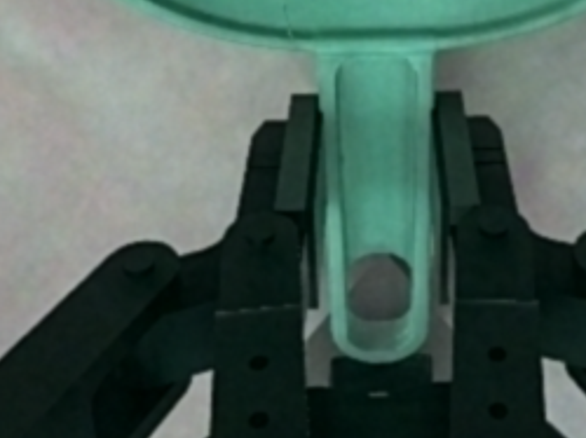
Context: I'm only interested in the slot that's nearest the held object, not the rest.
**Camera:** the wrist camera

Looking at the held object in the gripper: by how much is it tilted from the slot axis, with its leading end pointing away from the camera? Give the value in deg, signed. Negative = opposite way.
-1

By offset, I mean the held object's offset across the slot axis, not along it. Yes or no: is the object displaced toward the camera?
No

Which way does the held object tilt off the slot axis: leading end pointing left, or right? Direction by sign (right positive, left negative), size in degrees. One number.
-1

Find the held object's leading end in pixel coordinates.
(380, 348)

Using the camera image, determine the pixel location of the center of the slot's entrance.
(381, 373)

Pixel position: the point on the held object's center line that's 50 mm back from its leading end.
(377, 170)

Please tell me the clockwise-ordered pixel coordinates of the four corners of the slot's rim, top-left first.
(330, 356), (432, 353), (433, 391), (327, 394)

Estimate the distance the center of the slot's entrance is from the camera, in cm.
25.3 cm

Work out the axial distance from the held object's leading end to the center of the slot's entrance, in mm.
1.8 mm

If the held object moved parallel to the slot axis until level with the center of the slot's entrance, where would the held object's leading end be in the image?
(380, 354)

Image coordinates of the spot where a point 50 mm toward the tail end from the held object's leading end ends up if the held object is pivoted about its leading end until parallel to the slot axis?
(371, 172)

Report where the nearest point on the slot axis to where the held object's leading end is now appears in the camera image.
(380, 367)

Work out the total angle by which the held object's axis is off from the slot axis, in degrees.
2°
